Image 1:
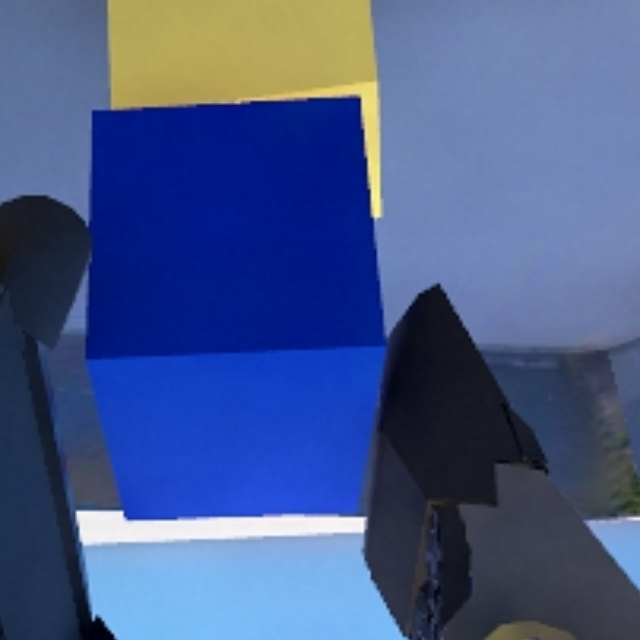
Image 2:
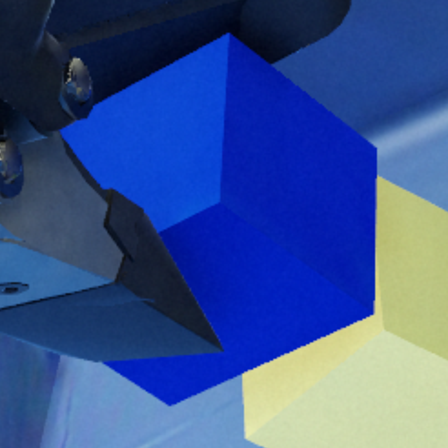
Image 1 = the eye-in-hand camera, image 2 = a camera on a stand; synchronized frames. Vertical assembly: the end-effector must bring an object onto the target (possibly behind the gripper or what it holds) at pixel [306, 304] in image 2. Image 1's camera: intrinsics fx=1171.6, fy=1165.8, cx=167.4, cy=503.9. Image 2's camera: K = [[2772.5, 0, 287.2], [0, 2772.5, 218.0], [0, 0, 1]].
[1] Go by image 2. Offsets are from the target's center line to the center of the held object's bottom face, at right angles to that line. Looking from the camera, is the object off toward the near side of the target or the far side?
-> Far side
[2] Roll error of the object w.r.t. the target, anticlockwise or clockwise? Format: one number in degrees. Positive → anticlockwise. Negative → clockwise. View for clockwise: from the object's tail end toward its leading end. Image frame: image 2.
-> -7
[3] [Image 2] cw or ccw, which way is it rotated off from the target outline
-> cw
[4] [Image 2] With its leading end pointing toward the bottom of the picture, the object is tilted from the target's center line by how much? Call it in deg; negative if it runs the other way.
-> 7
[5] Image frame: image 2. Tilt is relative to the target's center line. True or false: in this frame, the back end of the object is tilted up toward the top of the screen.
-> True
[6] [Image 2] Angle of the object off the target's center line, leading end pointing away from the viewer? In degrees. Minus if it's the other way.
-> 7
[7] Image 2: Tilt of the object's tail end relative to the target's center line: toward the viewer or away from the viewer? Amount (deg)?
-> 7° toward
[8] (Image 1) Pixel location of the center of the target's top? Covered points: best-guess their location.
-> [257, 172]
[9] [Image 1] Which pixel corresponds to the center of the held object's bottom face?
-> [229, 216]
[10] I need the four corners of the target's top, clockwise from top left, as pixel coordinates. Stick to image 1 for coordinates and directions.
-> [110, 117], [380, 81], [382, 219], [161, 244]
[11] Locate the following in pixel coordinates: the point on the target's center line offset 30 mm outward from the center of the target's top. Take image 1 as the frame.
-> [271, 420]
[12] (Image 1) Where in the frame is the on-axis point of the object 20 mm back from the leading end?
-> [235, 364]
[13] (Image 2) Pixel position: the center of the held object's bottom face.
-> [273, 277]
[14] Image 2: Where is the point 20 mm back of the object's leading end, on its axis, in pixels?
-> [173, 206]
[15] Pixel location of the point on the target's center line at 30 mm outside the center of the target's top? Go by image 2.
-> [126, 215]
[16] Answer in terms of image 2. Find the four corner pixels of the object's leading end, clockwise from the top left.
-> [180, 244], [377, 148], [374, 314], [169, 406]
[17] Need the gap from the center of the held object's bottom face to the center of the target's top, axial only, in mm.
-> 4.2
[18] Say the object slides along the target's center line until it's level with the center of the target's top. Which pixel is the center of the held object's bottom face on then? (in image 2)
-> [297, 289]
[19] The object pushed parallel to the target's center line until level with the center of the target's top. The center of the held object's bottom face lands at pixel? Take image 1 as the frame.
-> [227, 183]
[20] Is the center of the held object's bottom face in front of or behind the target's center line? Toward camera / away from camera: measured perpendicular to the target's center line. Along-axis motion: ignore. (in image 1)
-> Behind
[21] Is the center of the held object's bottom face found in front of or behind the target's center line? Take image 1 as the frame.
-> Behind
